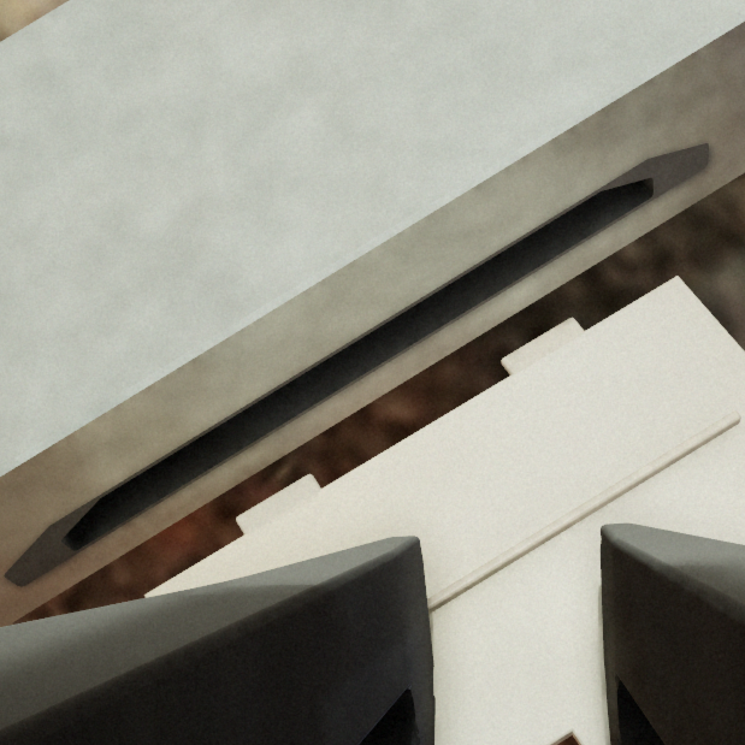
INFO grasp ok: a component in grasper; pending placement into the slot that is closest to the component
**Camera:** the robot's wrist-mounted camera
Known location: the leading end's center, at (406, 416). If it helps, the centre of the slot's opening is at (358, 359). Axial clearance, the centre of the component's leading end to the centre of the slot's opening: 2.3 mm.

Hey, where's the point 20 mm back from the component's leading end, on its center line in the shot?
(523, 583)
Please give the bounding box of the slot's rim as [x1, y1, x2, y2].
[71, 177, 651, 549]
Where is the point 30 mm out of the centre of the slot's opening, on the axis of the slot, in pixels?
(543, 640)
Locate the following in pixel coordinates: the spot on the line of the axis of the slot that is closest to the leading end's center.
(371, 378)
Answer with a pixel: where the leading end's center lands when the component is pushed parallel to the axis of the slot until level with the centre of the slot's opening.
(394, 398)
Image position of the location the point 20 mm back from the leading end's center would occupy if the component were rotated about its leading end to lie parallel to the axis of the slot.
(519, 588)
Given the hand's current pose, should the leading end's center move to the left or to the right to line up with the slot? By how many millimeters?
1 mm left
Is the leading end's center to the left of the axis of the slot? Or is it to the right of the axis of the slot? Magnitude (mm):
1 mm right
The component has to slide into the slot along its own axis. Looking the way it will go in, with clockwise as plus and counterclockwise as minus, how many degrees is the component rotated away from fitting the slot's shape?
+4.0°
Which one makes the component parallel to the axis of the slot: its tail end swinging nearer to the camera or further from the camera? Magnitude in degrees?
1.3° further
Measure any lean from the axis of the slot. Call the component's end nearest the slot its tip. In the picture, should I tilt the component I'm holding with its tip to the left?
No
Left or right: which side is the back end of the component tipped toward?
Right
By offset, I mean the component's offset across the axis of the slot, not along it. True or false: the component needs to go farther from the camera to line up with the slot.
False
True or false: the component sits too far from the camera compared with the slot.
True
